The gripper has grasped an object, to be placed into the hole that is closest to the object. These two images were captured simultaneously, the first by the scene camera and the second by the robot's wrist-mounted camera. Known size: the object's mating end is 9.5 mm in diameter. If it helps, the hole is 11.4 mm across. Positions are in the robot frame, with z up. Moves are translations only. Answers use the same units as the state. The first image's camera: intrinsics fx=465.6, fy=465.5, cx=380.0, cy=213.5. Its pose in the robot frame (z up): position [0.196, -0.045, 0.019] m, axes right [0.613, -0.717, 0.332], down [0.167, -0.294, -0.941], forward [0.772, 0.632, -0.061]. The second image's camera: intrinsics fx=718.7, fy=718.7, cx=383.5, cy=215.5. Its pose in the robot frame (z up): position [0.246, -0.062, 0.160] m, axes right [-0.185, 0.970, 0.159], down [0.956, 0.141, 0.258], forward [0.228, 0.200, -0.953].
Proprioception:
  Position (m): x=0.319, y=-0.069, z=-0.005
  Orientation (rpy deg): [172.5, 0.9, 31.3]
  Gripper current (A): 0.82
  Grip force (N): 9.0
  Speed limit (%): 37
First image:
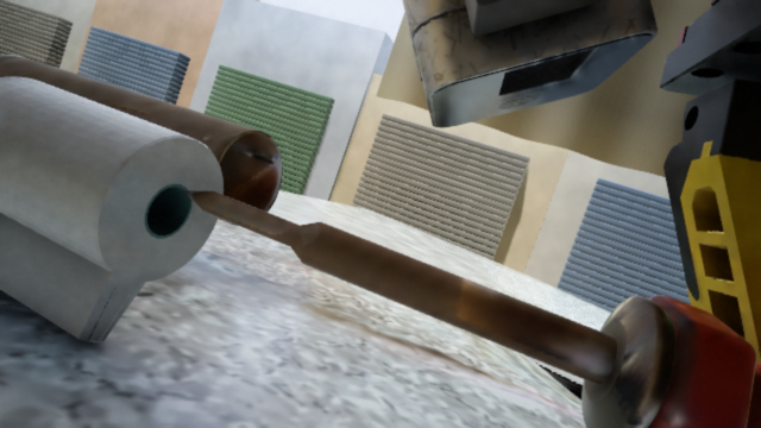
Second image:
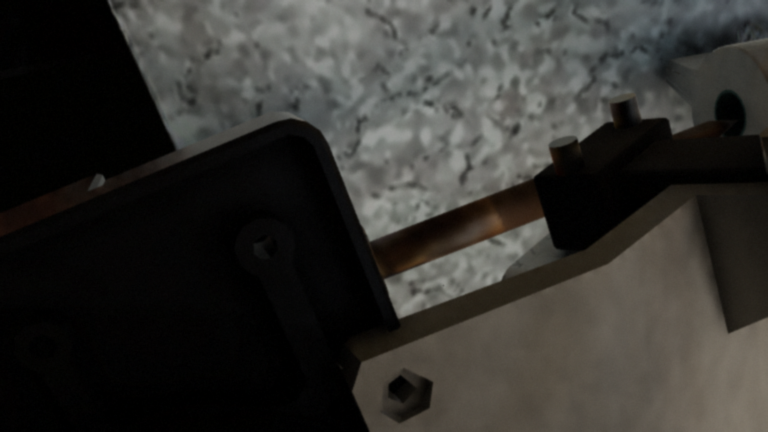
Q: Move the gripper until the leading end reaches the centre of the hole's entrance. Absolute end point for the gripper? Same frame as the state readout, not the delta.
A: x=0.318, y=-0.068, z=-0.010
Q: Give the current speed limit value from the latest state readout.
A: 37%
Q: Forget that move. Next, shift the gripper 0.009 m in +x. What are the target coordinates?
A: x=0.328, y=-0.069, z=-0.005
